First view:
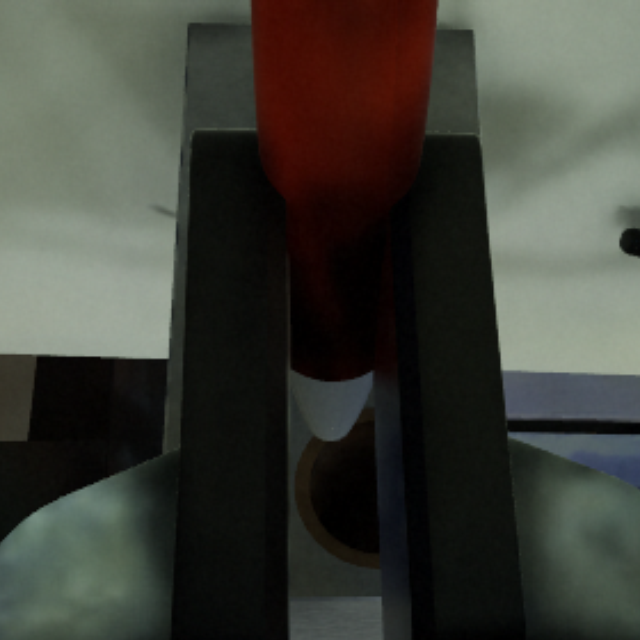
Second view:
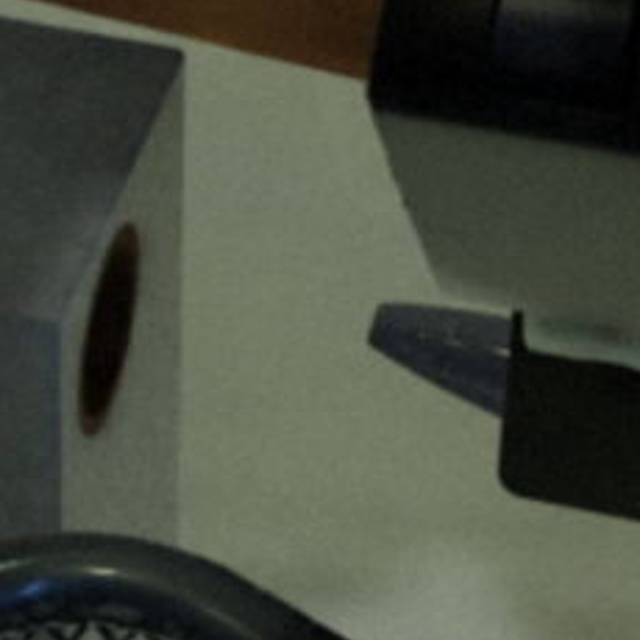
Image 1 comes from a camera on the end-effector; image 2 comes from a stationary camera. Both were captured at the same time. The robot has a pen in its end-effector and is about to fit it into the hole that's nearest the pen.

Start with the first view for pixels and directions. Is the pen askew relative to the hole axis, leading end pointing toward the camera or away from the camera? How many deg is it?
Toward, 8.8 degrees
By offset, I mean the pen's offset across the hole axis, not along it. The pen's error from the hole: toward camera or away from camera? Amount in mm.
Toward camera, 2 mm.
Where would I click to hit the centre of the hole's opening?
(379, 485)
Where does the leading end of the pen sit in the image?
(329, 424)
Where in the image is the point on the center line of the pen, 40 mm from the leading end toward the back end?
(338, 120)
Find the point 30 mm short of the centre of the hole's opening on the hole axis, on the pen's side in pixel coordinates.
(396, 385)
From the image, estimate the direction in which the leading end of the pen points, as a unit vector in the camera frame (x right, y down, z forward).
[-0.06, 0.52, 0.85]
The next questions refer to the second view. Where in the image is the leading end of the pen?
(372, 322)
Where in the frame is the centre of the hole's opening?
(109, 330)
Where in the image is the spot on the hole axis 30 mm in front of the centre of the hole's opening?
(420, 390)
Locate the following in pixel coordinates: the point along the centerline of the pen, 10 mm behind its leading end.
(475, 355)
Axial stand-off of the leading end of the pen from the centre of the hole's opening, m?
0.024 m
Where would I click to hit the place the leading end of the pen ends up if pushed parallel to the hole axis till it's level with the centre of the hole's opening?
(128, 276)
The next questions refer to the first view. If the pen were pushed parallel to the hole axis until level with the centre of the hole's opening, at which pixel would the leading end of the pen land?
(327, 498)
